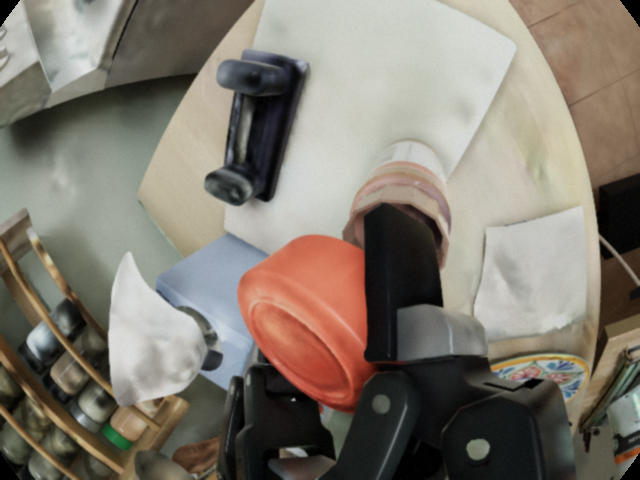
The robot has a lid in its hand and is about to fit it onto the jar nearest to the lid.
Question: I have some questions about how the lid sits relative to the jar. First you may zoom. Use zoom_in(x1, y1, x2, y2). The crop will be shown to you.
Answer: zoom_in(190, 150, 480, 440)
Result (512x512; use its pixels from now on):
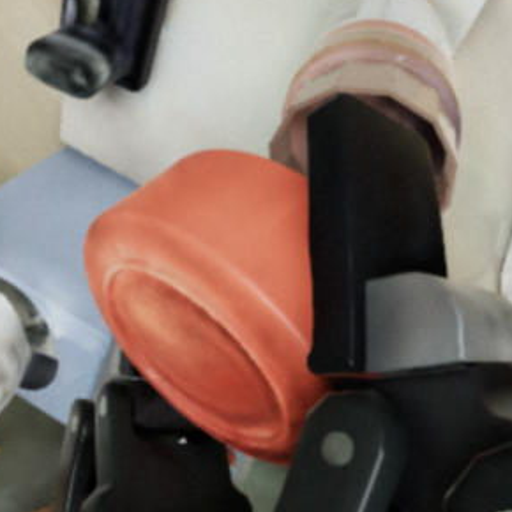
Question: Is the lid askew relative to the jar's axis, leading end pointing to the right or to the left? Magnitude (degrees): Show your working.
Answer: Leading end at (263, 288)
20 mm back along its center line: (190, 361)
If it were straight, that would be at (223, 380)
The difference has a component of 38.7 px to the left
At about 6.37 px/mm, that's 38.7 / 6.37 = 6.1 mm
Its rear end leans asin(6.1 / 20) = 18° that way, so its leading end points to the right
=> 18 deg right
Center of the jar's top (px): (360, 175)
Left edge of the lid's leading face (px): (154, 214)
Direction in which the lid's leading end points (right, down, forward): [0.62, -0.42, 0.67]
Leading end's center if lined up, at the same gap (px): (325, 312)
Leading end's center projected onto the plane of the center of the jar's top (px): (316, 158)
